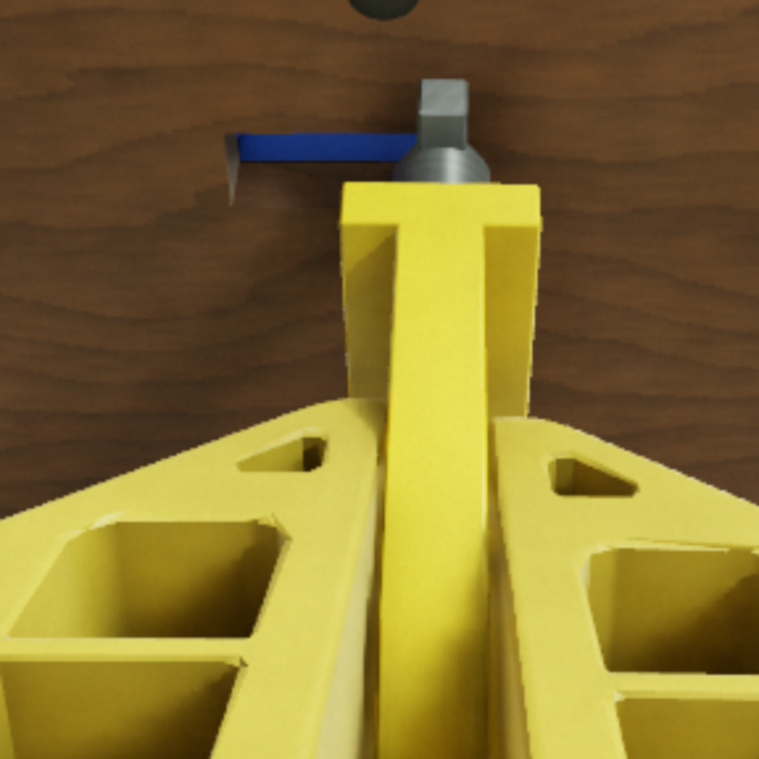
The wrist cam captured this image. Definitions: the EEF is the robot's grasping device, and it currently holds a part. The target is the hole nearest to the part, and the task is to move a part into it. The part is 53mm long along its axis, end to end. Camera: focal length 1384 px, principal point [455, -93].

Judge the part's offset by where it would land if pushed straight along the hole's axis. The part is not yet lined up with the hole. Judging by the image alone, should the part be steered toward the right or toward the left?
Toward the left
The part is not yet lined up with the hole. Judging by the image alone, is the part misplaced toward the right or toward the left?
Toward the right
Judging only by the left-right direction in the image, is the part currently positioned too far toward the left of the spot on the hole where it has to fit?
No
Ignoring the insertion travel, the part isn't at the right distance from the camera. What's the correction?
Move it farther from the camera.
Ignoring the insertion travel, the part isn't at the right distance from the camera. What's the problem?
It's too close to the camera.
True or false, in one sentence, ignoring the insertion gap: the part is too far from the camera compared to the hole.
False, it is not too far from the camera.
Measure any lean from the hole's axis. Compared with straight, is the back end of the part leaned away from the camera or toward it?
Away from the camera
